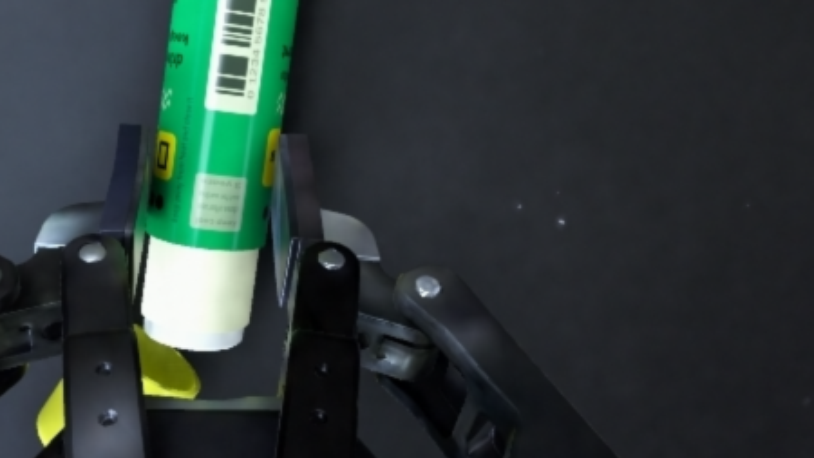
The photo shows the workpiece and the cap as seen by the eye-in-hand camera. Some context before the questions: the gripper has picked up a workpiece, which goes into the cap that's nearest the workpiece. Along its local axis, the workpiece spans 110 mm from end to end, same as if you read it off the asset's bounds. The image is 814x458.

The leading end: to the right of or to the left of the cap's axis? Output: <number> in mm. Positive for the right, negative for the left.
5.8

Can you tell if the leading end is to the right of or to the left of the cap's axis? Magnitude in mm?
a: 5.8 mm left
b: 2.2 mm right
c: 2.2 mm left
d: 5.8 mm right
d

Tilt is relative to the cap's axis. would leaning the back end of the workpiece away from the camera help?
yes

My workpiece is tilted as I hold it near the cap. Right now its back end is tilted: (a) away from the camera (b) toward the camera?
b

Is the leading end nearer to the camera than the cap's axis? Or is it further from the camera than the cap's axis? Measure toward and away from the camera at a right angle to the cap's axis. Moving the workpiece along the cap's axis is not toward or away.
nearer

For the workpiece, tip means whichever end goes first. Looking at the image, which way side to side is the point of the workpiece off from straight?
Right

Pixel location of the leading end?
x=193, y=334

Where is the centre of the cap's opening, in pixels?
x=150, y=355

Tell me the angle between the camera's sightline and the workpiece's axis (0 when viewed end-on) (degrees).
72

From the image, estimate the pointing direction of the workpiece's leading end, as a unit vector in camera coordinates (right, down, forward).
[-0.14, 0.99, 0.07]

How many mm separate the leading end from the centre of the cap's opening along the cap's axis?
11.9 mm

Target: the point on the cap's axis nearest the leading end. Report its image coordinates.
x=176, y=317

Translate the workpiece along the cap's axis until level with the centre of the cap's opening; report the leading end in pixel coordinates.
x=166, y=372
